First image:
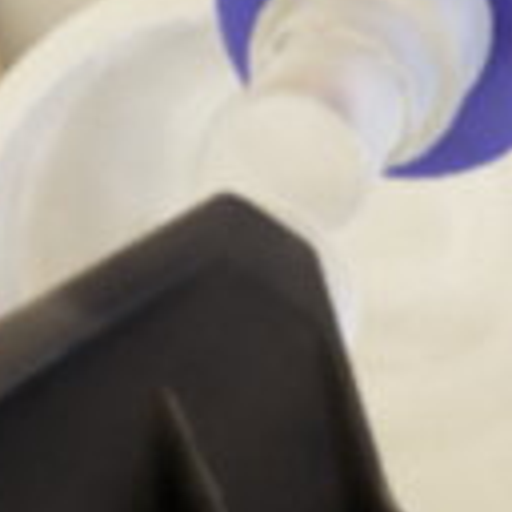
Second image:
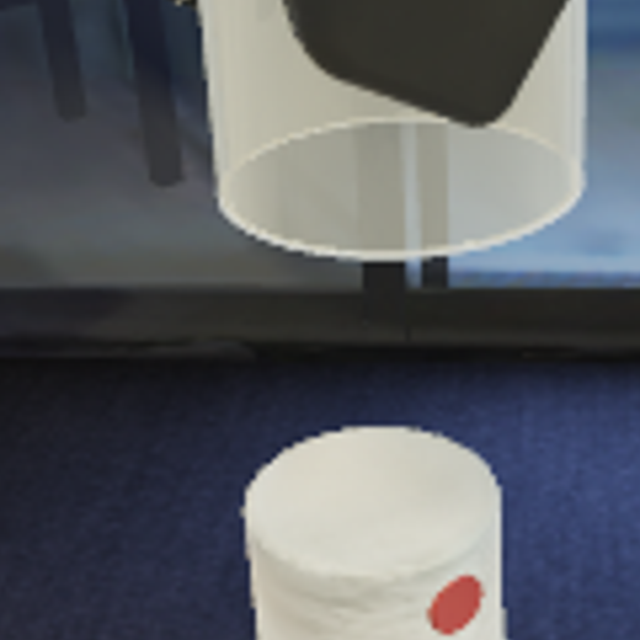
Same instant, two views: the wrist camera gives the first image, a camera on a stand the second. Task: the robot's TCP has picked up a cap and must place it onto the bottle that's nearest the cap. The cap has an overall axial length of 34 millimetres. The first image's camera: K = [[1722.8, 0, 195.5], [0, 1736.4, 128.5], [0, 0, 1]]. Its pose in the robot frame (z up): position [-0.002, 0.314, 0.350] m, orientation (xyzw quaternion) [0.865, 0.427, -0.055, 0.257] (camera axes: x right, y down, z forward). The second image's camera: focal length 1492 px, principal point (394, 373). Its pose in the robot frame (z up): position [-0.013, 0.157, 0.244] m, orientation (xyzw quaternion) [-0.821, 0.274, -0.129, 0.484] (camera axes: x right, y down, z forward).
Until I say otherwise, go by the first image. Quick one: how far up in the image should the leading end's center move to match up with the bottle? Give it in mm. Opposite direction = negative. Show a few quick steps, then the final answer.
Leading end at (249, 291), bottle at (291, 169)
Gap along the axis ≈ 21.6 mm
Pushed straight on, it lands at (306, 196)
Its miss has a component of 24.0 px down in the image
Scale that way ≈ 8.3 px/mm
Offset = 24.0 / 8.3 = 2.9 mm
Final answer: +2.9
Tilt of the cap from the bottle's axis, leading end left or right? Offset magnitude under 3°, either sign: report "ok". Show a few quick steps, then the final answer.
Leading end at (249, 291)
10 mm back along its center line: (219, 344)
If it were straight, that would be at (218, 343)
The difference has a component of 0.5 px right
At about 10.39 px/mm, that's 0.5 / 10.39 = 0.0 mm
Its tail end leans asin(0.0 / 10) = 0° that way
Final answer: ok
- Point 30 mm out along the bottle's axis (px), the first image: (205, 304)
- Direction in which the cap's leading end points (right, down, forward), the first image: [0.31, -0.41, 0.86]
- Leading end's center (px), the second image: (400, 181)
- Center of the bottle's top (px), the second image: (371, 490)
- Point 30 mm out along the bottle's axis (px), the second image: (339, 59)
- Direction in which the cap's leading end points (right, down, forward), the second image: [0.04, 0.87, 0.50]
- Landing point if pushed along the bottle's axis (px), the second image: (416, 475)
